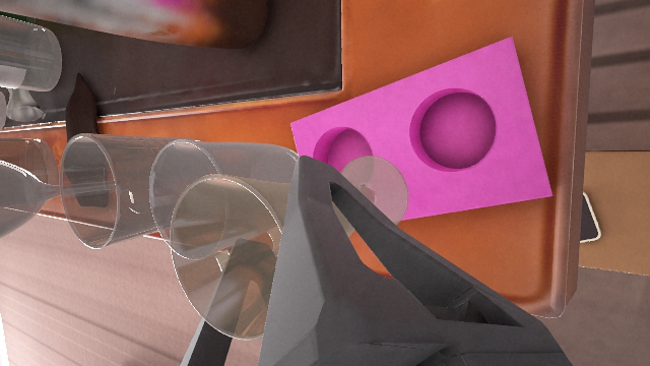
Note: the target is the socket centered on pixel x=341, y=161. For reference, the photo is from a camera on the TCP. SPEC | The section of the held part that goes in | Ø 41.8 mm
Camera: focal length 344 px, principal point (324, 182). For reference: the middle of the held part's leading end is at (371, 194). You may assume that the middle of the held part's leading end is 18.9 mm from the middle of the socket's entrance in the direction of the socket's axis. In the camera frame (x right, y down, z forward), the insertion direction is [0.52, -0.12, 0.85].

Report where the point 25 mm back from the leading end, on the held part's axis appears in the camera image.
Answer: (349, 202)
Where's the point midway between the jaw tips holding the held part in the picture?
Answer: (280, 205)
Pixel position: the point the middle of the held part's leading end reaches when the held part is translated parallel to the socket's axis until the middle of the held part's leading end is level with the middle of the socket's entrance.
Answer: (384, 189)
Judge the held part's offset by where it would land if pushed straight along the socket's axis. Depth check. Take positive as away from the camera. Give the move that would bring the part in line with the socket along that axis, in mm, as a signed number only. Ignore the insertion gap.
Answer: +23.3
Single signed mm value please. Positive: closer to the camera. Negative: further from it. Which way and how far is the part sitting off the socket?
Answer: 23.3
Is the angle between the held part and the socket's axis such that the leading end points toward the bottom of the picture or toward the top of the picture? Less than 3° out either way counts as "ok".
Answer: ok
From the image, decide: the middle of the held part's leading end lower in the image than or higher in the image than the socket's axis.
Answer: Lower
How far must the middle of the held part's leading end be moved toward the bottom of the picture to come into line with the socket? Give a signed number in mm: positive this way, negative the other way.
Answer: -22.3
